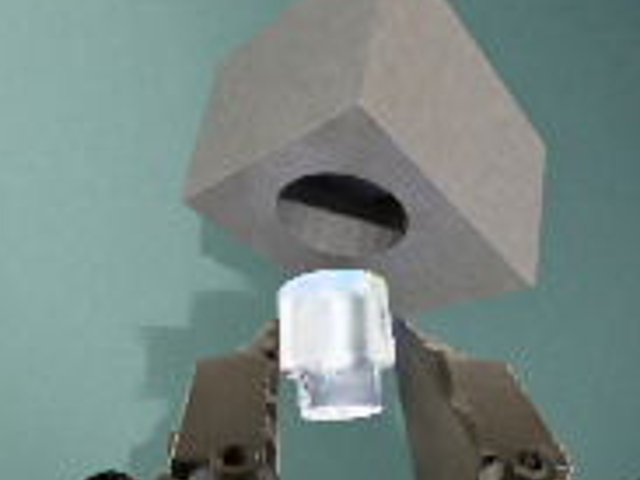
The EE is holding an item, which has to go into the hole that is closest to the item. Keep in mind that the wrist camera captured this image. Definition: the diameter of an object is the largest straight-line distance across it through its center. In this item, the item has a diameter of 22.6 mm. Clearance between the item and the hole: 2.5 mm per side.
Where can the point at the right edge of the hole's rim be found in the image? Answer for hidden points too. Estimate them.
x=407, y=231
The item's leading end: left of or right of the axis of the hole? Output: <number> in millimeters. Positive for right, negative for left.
1
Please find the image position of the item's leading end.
x=331, y=287
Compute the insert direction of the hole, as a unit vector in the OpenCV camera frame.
[0.18, -0.94, 0.30]
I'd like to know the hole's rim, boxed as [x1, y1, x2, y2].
[275, 173, 407, 255]
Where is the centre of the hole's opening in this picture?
x=340, y=218
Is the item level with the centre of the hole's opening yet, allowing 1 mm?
no
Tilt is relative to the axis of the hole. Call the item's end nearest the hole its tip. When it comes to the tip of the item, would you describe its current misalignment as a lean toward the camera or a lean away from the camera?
Toward
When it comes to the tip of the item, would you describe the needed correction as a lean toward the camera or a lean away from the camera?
Away
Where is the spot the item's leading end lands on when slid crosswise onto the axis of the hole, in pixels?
x=329, y=278
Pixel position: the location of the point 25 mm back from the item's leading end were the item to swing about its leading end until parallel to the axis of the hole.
x=309, y=401
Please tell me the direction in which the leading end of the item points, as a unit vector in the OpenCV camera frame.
[-0.07, -0.98, 0.19]
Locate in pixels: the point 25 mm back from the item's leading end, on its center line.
x=341, y=407
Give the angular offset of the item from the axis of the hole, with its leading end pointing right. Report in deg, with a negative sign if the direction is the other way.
-15
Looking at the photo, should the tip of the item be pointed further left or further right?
It should be pointed further right.
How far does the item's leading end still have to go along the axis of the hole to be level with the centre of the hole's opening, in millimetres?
14 mm
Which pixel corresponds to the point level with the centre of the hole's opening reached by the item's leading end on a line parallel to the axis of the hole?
x=342, y=227
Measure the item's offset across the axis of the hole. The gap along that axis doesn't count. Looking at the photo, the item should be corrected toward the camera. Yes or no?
Yes
